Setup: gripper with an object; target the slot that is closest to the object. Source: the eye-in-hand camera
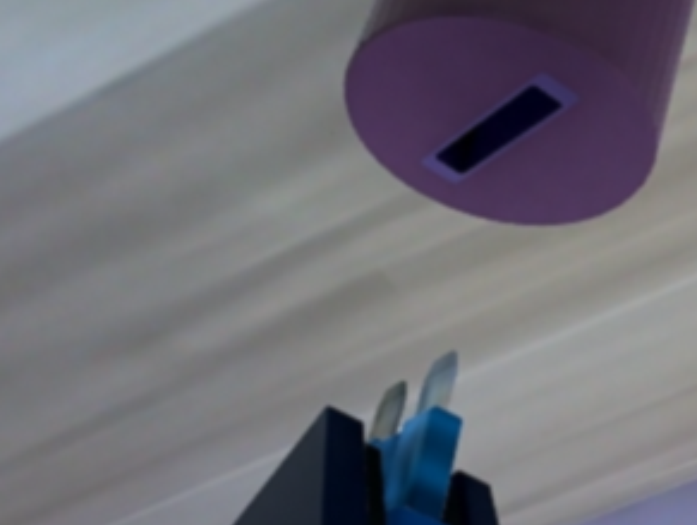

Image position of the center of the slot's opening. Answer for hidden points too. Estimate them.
x=494, y=132
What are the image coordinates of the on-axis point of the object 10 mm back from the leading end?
x=393, y=468
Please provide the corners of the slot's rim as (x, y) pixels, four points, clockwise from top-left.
x=432, y=156, x=533, y=83, x=564, y=105, x=461, y=175
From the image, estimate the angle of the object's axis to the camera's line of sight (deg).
63°
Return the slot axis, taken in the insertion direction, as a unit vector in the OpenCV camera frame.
[0.28, -0.89, 0.37]
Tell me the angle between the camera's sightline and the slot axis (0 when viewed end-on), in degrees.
54°
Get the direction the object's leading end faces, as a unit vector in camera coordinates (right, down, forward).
[0.25, -0.88, 0.41]
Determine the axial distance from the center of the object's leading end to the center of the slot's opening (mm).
30 mm
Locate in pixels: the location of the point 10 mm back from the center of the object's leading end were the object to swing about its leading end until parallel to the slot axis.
x=389, y=468
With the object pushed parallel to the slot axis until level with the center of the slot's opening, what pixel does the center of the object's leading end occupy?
x=499, y=118
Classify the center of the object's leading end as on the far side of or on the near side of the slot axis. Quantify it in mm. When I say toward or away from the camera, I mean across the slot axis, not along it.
near side, 2 mm
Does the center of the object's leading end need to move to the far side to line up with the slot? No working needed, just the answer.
yes
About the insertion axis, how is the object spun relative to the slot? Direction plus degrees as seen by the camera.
CCW 3°
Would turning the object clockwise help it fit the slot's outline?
Yes.
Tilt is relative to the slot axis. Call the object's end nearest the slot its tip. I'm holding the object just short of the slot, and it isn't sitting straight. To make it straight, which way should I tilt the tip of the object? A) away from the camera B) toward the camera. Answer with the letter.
B
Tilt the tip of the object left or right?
Right
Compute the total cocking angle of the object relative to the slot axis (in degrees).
3°
